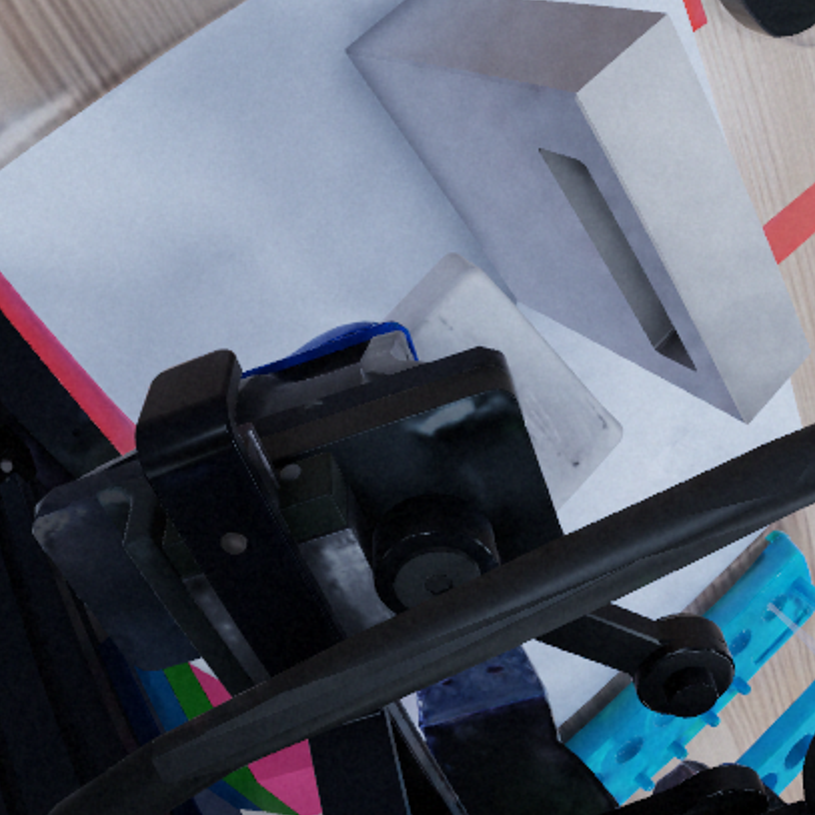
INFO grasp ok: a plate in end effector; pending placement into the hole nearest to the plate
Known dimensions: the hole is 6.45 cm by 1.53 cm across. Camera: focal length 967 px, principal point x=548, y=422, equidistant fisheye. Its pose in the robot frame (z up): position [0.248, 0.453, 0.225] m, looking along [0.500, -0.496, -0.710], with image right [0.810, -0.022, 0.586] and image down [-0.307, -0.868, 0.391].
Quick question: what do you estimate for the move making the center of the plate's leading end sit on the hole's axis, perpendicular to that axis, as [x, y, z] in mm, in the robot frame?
[-3.9, 6.4, 8.6]

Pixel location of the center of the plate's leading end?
x=548, y=345

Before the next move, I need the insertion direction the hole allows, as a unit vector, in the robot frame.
[0.86, 0.52, 0.00]

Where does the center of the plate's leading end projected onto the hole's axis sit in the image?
x=556, y=336

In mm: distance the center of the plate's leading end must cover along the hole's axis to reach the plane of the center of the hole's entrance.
21.1 mm

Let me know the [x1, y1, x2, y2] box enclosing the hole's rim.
[536, 146, 699, 374]

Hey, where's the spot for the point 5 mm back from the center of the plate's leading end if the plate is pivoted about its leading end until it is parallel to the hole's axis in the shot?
x=532, y=361

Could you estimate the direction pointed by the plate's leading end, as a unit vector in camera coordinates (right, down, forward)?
[0.68, -0.73, 0.07]

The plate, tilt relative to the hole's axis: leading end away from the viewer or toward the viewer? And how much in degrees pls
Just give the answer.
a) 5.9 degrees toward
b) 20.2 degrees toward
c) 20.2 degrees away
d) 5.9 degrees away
a

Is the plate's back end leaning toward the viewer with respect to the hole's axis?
No

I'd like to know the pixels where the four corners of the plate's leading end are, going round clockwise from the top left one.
x=454, y=246, x=481, y=262, x=631, y=433, x=602, y=413

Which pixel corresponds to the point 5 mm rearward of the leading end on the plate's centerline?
x=532, y=361

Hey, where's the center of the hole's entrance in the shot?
x=624, y=267

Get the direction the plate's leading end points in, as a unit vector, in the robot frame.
[0.81, 0.58, 0.06]

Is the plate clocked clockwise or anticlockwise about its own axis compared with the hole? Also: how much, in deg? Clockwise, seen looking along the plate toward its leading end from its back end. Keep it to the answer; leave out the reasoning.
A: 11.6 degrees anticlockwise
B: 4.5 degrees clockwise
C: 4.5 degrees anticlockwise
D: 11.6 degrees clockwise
C

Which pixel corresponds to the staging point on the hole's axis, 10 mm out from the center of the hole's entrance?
x=592, y=299

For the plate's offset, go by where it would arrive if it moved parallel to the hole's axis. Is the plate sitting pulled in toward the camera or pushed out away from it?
Pushed out away from the camera, 11.4 mm.

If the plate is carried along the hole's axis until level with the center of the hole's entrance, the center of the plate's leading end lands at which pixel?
x=612, y=280
